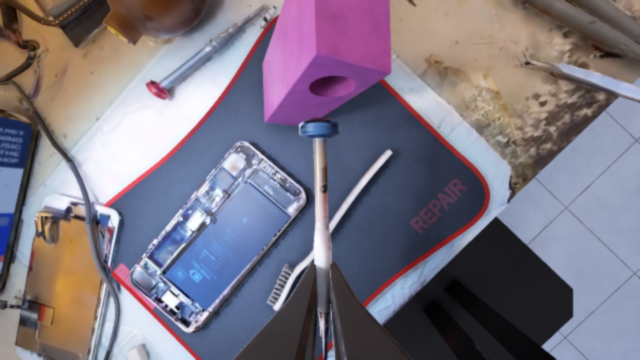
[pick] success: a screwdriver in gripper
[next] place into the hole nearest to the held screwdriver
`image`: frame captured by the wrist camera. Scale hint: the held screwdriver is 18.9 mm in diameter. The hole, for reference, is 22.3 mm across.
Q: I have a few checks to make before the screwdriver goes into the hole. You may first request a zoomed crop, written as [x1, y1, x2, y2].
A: [180, 20, 470, 310]
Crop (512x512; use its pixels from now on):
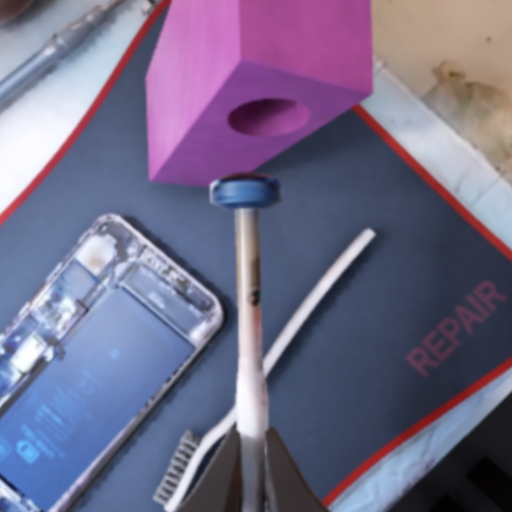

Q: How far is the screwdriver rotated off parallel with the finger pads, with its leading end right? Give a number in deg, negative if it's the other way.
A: 0

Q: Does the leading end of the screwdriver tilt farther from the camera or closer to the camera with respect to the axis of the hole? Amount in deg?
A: 5 degrees closer

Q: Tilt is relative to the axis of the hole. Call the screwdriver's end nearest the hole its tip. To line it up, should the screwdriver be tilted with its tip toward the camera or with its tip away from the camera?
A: Tilt it 5° with its tip away from the camera.

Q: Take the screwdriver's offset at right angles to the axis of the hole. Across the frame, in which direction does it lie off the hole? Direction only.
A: left

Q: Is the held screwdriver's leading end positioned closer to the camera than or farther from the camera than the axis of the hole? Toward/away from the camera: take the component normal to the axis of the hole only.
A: Closer

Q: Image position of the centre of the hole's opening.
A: [268, 119]

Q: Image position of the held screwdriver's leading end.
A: [246, 176]

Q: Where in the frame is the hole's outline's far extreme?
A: [267, 136]

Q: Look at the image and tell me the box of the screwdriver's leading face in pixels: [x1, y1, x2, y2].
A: [213, 169, 279, 182]

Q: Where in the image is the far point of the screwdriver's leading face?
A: [247, 182]

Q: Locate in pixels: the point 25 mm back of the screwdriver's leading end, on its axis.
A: [248, 272]

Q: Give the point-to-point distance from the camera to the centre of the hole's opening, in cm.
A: 10.4 cm

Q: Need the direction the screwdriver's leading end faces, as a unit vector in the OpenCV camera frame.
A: [-0.02, -0.99, -0.11]

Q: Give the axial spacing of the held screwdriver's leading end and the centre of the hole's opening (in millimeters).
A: 16.2

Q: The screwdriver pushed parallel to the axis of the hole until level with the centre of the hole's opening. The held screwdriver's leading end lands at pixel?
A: [244, 113]
